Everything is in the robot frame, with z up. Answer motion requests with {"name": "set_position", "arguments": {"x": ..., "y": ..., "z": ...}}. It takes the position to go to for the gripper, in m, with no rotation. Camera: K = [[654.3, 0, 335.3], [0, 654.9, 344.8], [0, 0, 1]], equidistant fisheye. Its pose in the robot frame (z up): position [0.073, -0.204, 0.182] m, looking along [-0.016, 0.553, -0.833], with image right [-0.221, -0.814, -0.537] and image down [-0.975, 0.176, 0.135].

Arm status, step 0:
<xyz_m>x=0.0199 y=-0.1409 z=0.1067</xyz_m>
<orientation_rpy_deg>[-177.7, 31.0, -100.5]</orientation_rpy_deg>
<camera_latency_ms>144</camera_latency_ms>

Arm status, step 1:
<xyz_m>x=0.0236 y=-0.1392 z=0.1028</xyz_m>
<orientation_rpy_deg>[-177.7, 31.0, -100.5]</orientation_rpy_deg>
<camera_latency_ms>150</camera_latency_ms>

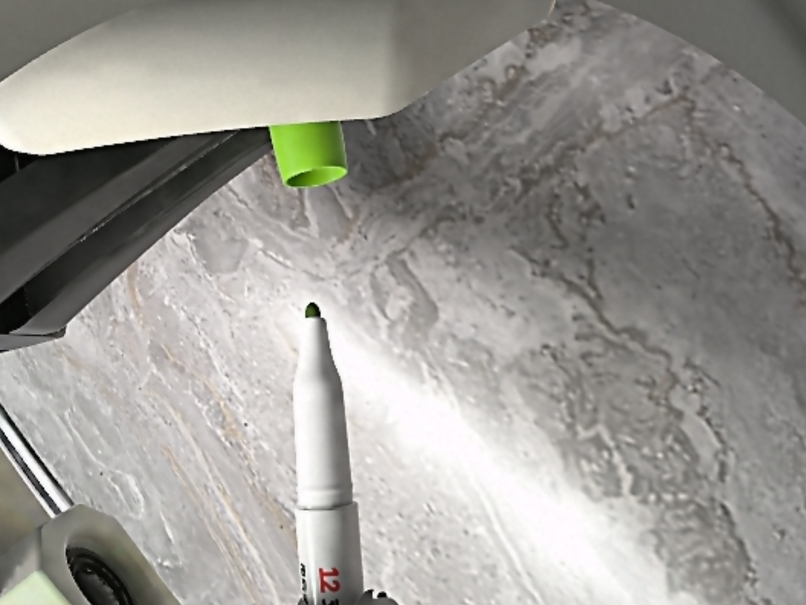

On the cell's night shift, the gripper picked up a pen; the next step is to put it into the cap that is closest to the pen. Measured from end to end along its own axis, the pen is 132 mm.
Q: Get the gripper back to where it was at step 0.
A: {"name": "set_position", "arguments": {"x": 0.0199, "y": -0.1409, "z": 0.1067}}

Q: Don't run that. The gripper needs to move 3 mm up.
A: {"name": "set_position", "arguments": {"x": 0.0236, "y": -0.1392, "z": 0.1058}}

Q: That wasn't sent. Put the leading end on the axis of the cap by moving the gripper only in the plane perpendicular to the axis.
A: {"name": "set_position", "arguments": {"x": 0.0235, "y": -0.1428, "z": 0.1000}}
